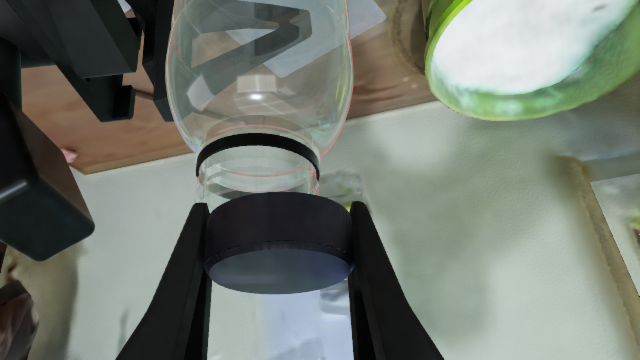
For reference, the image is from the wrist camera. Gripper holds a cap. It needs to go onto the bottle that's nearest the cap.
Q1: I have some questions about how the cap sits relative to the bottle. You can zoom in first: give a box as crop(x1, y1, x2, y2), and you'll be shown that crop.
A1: crop(130, 0, 440, 310)
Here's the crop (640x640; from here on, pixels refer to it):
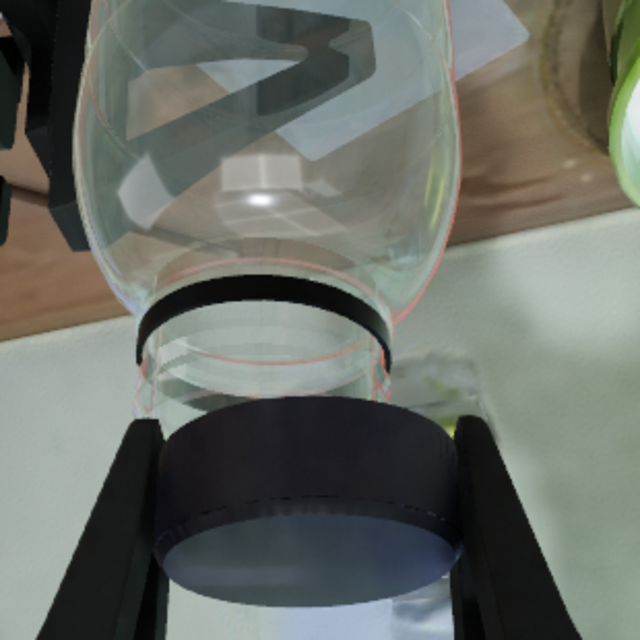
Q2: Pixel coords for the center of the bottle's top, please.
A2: (262, 443)
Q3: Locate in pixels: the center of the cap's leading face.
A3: (309, 463)
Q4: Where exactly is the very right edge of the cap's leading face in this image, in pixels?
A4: (456, 462)
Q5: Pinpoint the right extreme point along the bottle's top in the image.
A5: (387, 445)
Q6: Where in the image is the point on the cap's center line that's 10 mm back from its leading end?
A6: (310, 536)
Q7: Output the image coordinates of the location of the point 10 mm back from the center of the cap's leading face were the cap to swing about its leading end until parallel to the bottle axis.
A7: (309, 536)
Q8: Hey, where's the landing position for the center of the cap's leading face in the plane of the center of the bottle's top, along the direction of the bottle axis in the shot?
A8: (310, 398)
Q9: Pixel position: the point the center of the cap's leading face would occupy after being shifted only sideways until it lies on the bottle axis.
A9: (260, 504)
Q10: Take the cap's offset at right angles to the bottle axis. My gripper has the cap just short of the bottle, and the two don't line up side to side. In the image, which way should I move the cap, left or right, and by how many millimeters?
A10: Left, 7 mm
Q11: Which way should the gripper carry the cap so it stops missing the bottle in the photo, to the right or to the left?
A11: It should carry it to the left.
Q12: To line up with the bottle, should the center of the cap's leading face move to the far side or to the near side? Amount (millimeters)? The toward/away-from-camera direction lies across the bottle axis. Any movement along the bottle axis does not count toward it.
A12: 15 mm to the far side
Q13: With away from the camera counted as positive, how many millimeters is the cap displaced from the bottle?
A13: -15 mm
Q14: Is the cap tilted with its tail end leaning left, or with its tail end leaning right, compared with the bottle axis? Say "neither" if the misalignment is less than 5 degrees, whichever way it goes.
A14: neither
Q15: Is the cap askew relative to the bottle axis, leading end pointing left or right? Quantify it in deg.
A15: 1 degree left
